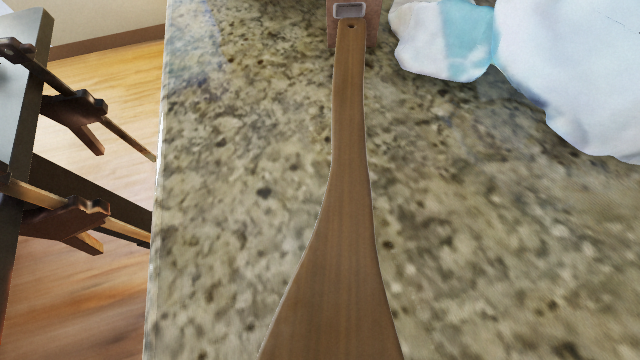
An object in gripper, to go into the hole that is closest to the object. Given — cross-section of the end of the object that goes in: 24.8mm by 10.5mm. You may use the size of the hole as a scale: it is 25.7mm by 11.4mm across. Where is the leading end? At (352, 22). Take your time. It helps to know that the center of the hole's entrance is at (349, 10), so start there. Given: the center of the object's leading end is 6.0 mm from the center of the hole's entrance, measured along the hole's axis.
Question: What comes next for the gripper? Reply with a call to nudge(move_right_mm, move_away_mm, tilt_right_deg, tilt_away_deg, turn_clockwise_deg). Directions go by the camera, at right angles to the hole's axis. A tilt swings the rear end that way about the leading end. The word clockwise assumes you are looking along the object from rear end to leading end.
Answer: nudge(-2.9, -7.1, 1, 6, -1)
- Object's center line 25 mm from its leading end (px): (351, 35)
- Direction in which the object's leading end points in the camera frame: [0.09, -0.83, 0.55]
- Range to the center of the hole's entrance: 26.5 cm
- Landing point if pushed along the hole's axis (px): (352, 18)
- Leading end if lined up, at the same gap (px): (348, 14)
